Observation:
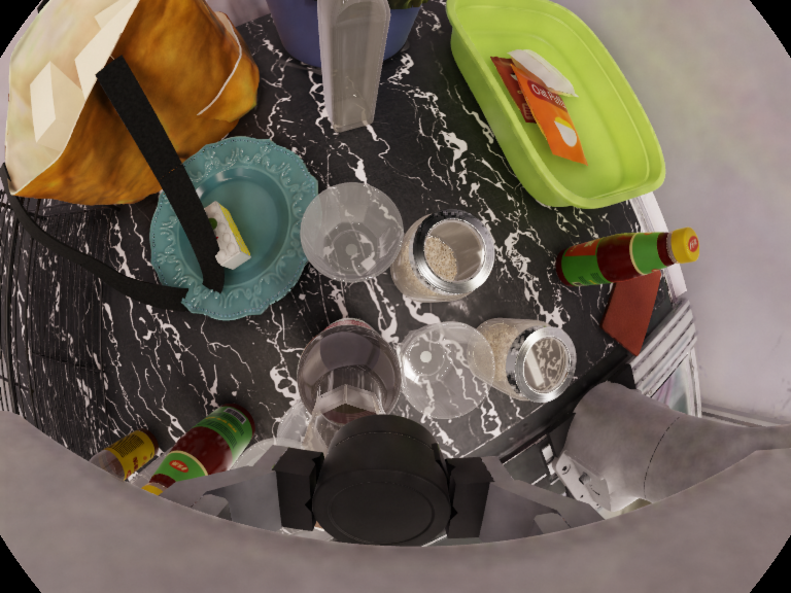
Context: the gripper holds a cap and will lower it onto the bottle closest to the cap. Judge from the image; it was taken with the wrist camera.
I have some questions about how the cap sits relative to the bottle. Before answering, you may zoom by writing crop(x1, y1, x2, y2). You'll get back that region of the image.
crop(200, 290, 480, 570)
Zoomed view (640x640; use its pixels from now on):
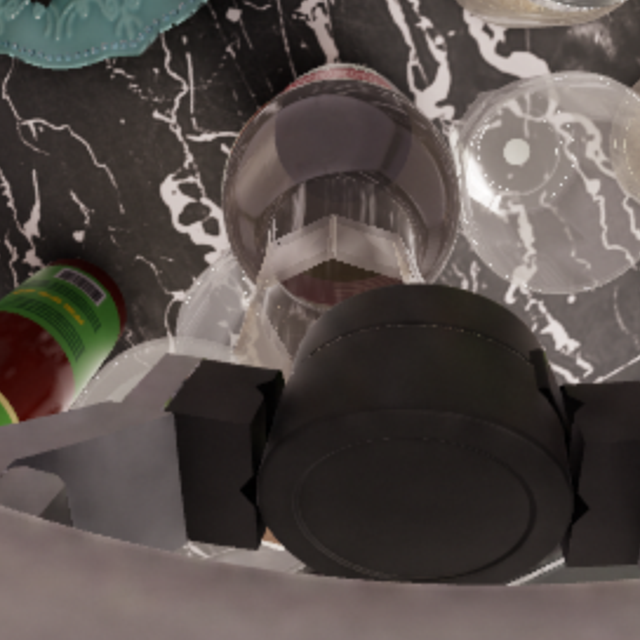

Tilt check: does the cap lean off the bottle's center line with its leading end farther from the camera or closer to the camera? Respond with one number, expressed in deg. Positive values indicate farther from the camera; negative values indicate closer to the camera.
-12.3

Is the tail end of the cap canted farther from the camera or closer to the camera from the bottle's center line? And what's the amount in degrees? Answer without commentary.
12.3° farther

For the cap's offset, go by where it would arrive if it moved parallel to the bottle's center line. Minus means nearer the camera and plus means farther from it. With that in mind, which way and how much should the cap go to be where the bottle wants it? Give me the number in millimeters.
-3.5 mm

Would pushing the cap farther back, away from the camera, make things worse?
Yes

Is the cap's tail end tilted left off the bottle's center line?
Yes

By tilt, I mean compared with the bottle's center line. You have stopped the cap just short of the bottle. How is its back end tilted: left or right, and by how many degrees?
Left, 9.3°

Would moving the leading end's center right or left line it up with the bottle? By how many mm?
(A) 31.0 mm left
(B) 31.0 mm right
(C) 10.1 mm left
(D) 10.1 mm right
C

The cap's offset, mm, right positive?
10.1 mm
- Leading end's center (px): (421, 385)
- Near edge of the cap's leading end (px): (407, 280)
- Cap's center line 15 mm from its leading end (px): (416, 466)
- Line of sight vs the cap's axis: 40.2°
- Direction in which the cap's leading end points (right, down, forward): [0.01, -0.19, 0.98]
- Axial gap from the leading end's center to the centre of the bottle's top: 7.1 mm
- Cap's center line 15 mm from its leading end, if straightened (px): (436, 444)
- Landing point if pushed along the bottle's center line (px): (416, 363)
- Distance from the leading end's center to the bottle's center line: 10.7 mm
